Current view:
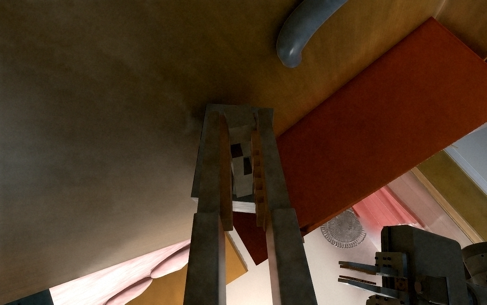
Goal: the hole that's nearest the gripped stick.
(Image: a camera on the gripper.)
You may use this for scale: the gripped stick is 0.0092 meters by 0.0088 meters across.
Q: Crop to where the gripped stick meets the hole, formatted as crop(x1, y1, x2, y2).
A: crop(200, 130, 300, 230)
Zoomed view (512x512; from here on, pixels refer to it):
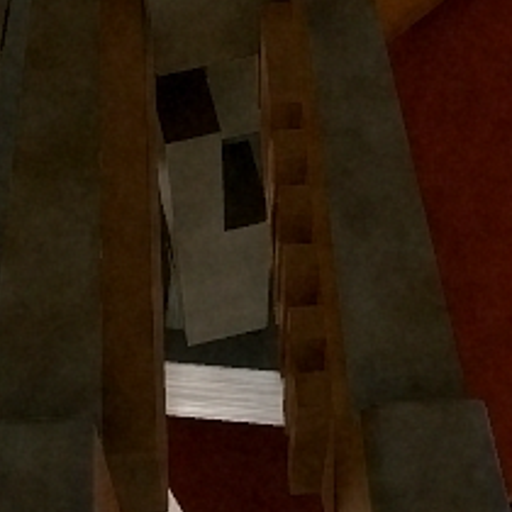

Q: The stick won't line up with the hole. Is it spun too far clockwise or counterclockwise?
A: It's spun 19° too far counterclockwise.

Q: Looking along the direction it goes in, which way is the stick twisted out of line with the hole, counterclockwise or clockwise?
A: It's twisted 19° counterclockwise out of line.

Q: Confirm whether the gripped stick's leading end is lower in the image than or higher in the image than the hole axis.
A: lower

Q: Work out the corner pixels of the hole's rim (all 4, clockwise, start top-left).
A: (174, 238), (268, 246), (260, 335), (165, 327)

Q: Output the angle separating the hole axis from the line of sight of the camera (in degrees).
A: 13

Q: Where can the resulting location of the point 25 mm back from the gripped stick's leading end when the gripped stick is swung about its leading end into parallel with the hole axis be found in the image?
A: (215, 244)

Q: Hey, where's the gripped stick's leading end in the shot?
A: (218, 301)

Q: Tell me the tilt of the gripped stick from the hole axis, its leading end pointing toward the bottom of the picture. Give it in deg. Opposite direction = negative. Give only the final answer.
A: 7

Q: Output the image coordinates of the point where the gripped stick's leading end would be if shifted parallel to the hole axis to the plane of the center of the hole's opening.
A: (218, 304)

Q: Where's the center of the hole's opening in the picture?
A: (217, 286)

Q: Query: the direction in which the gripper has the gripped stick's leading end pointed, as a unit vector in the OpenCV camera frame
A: [0.01, 0.47, 0.88]
